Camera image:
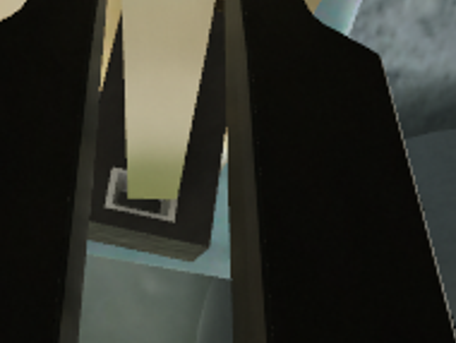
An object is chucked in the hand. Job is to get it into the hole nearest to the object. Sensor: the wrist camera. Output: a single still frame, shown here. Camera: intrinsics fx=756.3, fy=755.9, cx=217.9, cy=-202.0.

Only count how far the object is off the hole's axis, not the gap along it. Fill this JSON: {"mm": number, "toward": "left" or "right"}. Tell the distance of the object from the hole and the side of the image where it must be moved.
{"mm": 2.0, "toward": "left"}

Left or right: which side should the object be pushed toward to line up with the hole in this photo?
left

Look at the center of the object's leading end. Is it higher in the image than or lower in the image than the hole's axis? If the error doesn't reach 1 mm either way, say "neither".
neither

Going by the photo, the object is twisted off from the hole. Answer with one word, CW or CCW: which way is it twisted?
CCW

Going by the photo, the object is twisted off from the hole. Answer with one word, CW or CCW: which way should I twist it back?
CW

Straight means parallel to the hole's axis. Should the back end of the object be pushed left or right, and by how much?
Right, 7°

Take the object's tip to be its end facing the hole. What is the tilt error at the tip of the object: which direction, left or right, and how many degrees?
Right, 7°
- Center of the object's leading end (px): (152, 188)
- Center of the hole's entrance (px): (142, 194)
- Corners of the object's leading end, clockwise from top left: (128, 176), (177, 177), (176, 199), (127, 199)
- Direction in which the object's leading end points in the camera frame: [-0.09, 0.63, 0.77]
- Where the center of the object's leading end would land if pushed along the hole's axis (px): (149, 193)
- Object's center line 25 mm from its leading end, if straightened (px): (165, 167)
